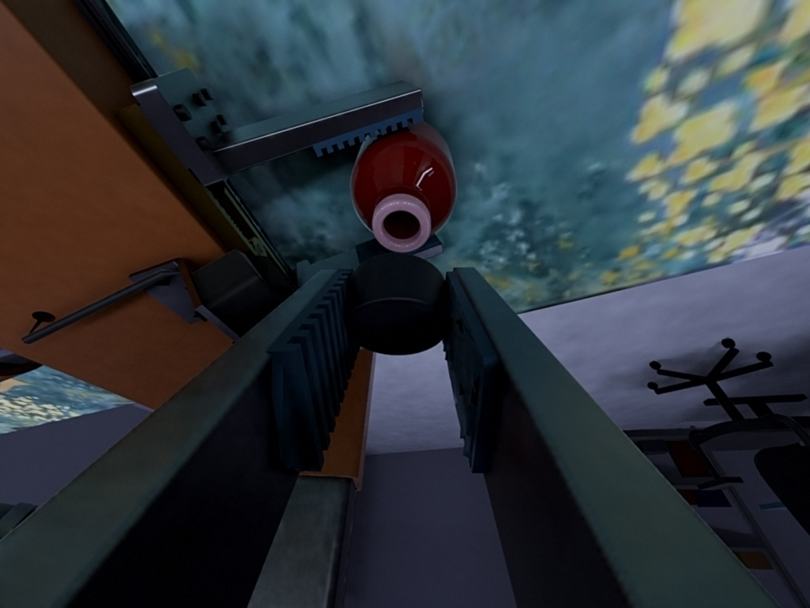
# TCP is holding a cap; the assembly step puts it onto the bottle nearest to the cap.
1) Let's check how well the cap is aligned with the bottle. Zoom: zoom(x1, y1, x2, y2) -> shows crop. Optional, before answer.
zoom(250, 120, 500, 370)
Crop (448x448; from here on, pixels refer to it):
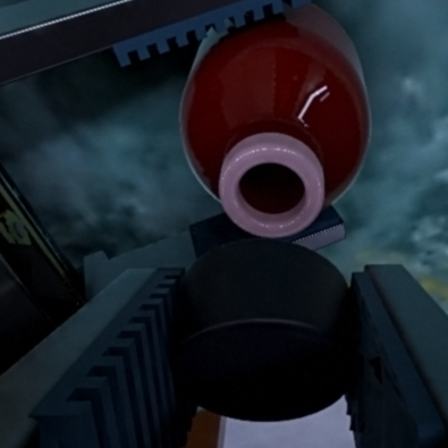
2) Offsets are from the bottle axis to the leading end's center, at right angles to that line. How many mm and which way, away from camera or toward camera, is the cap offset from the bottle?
4.1 mm toward the camera.
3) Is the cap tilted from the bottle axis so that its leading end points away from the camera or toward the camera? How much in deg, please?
Toward, 2.1 degrees
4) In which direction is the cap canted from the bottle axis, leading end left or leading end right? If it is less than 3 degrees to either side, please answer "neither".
neither
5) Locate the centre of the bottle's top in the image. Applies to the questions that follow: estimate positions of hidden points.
[270, 197]
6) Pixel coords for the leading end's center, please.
[264, 303]
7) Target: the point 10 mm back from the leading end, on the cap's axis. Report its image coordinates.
[262, 356]
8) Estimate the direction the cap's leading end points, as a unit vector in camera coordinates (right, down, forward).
[0.01, -0.78, 0.63]
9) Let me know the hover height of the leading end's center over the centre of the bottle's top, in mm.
34.3 mm
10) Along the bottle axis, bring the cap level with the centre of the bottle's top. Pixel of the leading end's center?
[272, 179]
